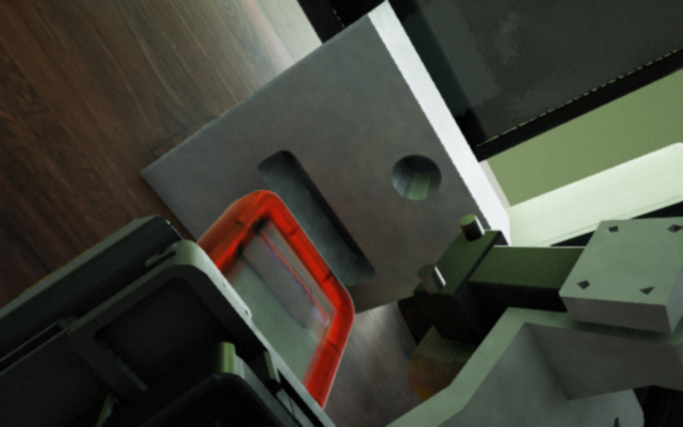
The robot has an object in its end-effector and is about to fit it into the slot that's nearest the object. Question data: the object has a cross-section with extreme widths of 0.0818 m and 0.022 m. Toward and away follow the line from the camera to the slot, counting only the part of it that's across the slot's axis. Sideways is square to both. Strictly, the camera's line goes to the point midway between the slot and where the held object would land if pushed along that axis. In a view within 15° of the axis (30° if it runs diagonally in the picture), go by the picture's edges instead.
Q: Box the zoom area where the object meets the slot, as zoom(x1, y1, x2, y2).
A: zoom(190, 100, 440, 350)
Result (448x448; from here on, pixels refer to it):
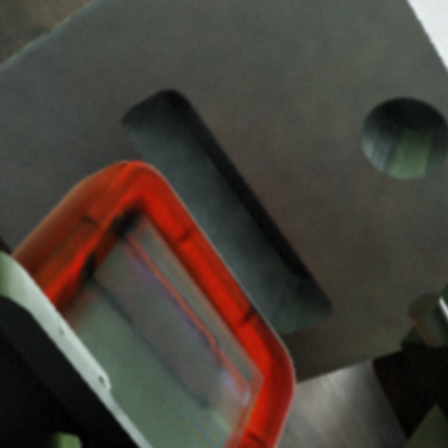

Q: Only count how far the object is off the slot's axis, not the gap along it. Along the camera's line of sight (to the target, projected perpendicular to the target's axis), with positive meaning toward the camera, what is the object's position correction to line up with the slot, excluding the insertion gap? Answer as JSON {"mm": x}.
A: {"mm": 10}

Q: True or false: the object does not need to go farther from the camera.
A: True

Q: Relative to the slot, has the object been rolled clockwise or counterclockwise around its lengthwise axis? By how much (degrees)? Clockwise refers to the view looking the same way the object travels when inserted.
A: 1.1 deg clockwise

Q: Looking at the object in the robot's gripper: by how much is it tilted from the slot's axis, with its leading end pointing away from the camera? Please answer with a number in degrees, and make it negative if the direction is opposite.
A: 0.0

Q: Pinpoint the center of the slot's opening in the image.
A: (230, 219)

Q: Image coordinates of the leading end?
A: (201, 272)

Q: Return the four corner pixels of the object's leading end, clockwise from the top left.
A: (104, 187), (156, 160), (294, 353), (241, 370)

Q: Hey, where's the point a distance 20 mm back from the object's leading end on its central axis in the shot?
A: (175, 317)

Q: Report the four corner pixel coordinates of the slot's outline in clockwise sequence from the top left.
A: (113, 118), (175, 81), (340, 315), (277, 337)

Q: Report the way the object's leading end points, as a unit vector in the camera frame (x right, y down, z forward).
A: [0.26, -0.51, 0.82]

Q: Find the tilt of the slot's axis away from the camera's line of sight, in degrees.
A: 37.3

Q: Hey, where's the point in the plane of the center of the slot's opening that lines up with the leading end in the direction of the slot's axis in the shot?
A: (217, 243)

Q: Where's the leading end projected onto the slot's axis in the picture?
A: (214, 247)

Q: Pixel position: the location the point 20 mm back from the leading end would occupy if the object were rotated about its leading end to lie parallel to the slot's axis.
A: (176, 317)
